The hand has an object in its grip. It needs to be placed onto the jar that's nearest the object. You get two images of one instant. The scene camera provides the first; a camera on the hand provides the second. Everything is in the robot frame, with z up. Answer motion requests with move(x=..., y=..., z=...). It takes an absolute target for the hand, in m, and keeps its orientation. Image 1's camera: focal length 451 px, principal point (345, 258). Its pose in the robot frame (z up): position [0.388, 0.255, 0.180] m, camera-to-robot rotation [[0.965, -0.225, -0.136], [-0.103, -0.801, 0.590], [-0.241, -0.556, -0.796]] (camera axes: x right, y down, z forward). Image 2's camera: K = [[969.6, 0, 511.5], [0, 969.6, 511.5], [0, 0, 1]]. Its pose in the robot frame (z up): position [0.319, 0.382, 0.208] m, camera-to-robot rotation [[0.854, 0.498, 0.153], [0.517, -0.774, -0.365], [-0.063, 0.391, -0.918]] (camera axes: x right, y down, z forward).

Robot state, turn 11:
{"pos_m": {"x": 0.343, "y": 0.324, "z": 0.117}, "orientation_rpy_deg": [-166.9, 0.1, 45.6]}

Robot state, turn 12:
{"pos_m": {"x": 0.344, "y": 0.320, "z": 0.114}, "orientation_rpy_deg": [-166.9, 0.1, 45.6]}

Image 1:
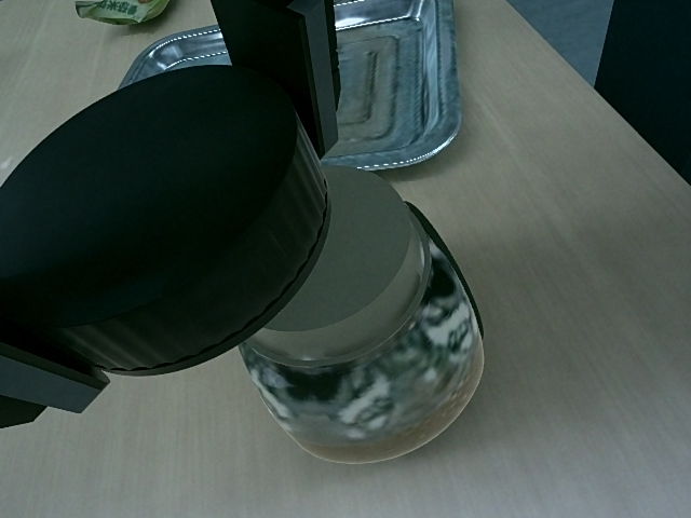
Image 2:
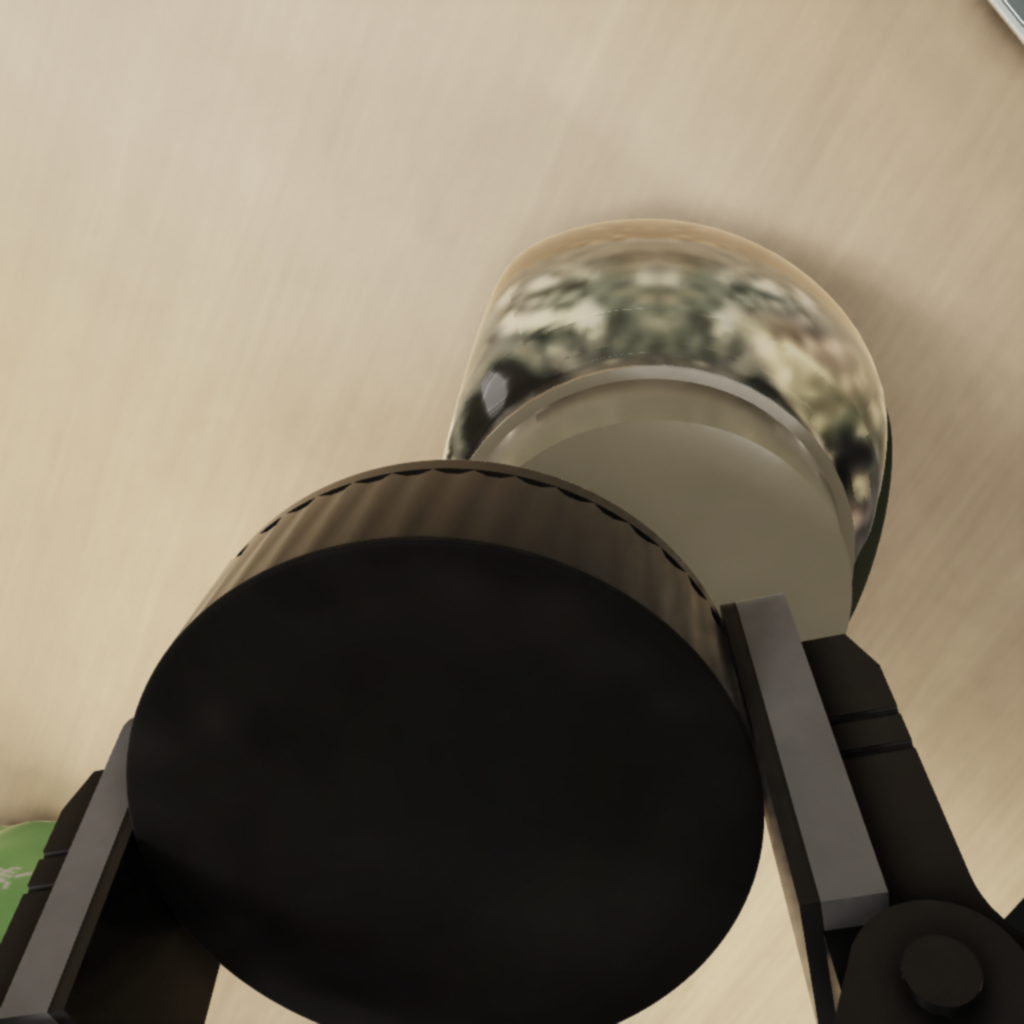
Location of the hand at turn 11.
{"x": 0.343, "y": 0.324, "z": 0.117}
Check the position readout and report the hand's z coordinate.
0.114
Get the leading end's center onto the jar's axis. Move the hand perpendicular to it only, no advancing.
move(x=0.363, y=0.333, z=0.114)
